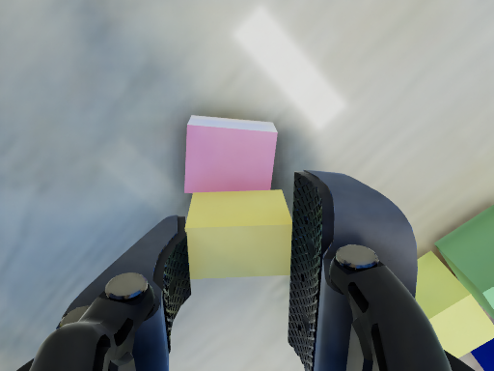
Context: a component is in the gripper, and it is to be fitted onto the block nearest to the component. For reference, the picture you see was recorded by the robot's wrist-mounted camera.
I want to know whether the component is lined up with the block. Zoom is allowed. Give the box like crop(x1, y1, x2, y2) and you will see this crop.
crop(110, 101, 380, 371)
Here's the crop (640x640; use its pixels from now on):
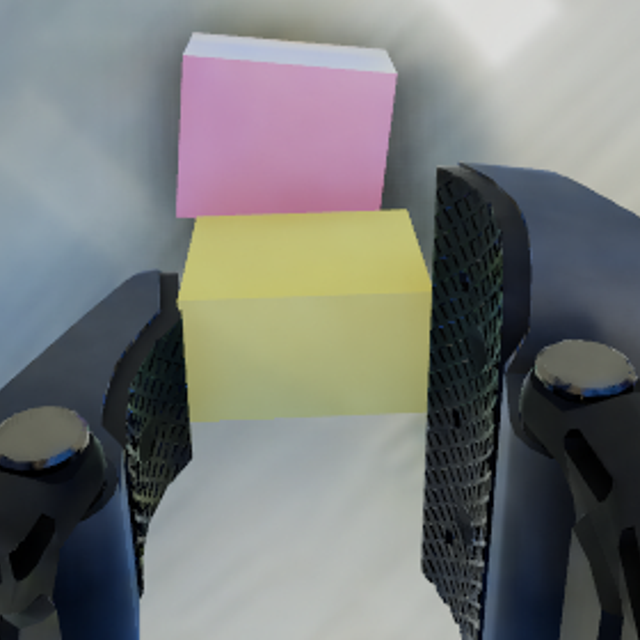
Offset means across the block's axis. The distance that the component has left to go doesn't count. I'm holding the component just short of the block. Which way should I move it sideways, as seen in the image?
Left.
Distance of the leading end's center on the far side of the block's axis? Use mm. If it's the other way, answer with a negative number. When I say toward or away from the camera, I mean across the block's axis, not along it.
18
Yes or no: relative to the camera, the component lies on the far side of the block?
Yes
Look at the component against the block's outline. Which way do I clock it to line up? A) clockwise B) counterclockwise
A
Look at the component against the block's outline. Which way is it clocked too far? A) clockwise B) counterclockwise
B
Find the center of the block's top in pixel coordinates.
(283, 146)
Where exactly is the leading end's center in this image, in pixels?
(304, 266)
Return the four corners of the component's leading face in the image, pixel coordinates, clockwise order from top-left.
(196, 216), (407, 209), (406, 313), (205, 320)
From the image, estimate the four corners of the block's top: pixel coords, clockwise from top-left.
(182, 53), (398, 72), (377, 232), (175, 217)
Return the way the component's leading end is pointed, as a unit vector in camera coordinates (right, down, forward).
[-0.03, -0.36, 0.93]
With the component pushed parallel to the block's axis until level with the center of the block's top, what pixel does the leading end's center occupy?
(303, 261)
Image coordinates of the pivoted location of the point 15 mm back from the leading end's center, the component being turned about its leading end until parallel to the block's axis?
(305, 315)
